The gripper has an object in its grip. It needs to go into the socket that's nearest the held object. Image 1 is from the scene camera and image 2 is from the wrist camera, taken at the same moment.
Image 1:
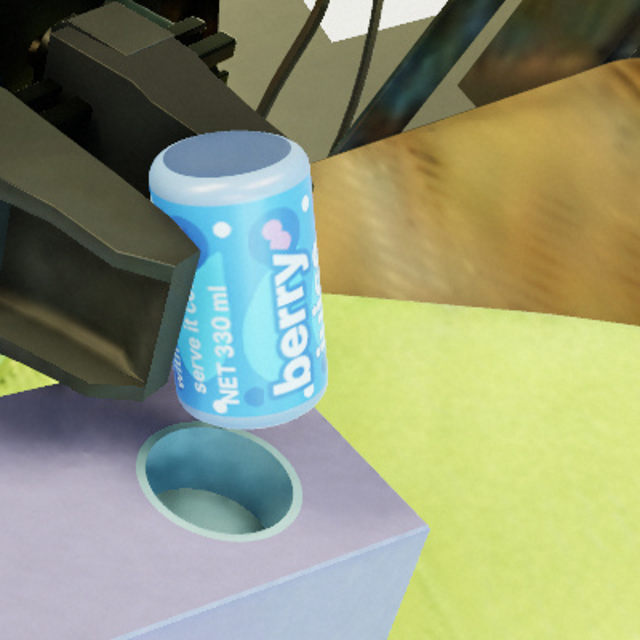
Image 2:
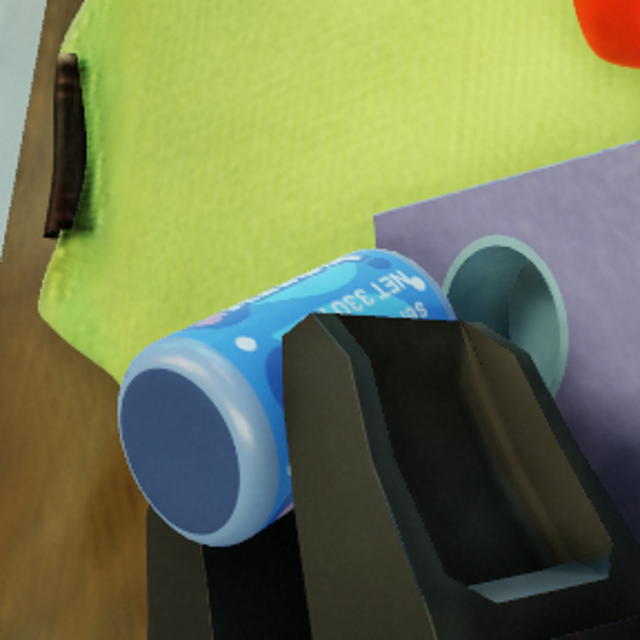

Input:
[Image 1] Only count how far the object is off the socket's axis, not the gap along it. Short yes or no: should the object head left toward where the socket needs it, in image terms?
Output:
Yes

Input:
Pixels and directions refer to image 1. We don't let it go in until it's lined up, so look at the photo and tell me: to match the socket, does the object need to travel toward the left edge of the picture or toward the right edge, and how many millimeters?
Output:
Toward the left edge, 1.5 mm

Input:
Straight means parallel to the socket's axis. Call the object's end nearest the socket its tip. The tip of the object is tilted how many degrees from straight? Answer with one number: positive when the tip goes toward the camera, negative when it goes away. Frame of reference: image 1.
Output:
+5°

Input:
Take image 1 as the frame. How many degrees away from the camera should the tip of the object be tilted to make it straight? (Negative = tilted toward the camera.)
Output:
5°

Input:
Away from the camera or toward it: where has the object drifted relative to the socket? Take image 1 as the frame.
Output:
Toward it

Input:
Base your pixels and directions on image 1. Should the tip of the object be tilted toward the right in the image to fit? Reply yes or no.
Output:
no

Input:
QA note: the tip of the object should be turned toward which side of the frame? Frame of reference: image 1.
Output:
Left

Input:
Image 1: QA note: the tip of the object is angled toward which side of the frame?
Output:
Right
